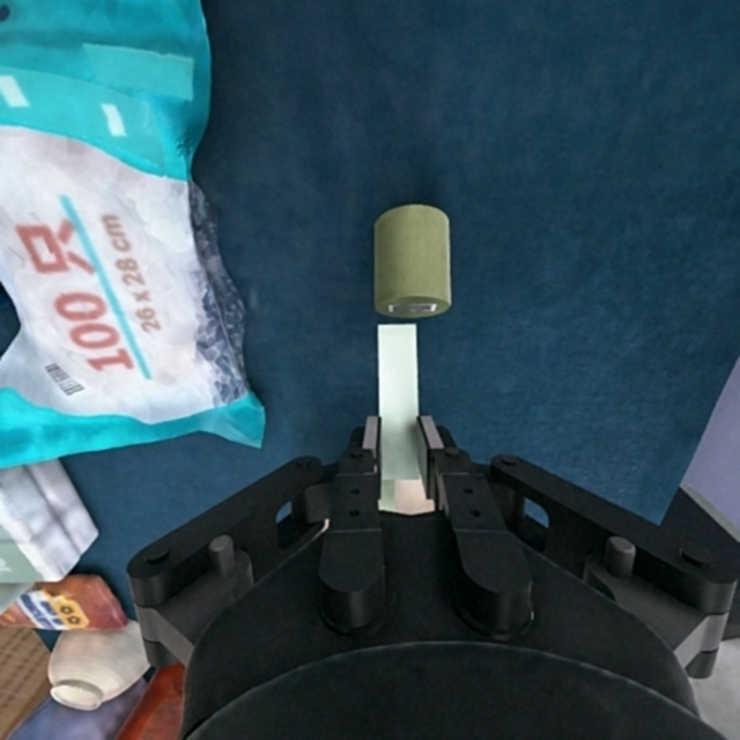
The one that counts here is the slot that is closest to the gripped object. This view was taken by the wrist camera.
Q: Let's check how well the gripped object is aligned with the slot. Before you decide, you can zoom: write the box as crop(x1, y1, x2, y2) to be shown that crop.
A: crop(300, 280, 480, 460)
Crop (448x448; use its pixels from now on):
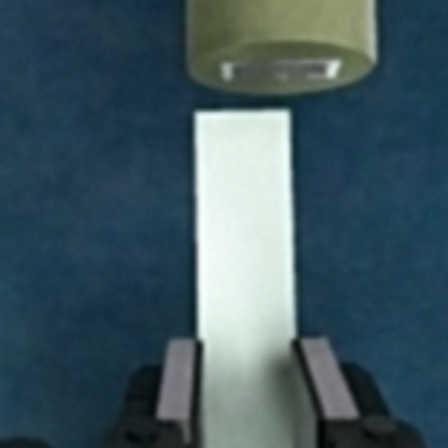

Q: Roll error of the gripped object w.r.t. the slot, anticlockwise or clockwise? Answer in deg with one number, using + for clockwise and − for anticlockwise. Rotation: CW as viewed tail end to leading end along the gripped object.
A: 3

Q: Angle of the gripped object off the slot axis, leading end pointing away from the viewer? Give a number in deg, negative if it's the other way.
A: 0

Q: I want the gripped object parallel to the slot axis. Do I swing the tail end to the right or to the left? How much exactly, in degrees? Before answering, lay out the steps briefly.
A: Leading end at [241, 116]
50 mm back along its center line: [246, 359]
If it were straight, that would be at [242, 359]
The difference has a component of 3.8 px to the right
At about 4.98 px/mm, that's 3.8 / 4.98 = 0.8 mm
Its tail end leans asin(0.8 / 50) = 1° that way, so its leading end points to the left
=> left, 1 degree
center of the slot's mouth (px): [279, 70]
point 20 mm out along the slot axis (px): [280, 163]
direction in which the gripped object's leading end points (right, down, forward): [-0.01, -0.99, 0.11]
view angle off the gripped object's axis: 76 degrees
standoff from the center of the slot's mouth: 10.3 mm
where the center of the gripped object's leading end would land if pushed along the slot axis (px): [240, 67]
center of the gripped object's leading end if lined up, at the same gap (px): [280, 118]
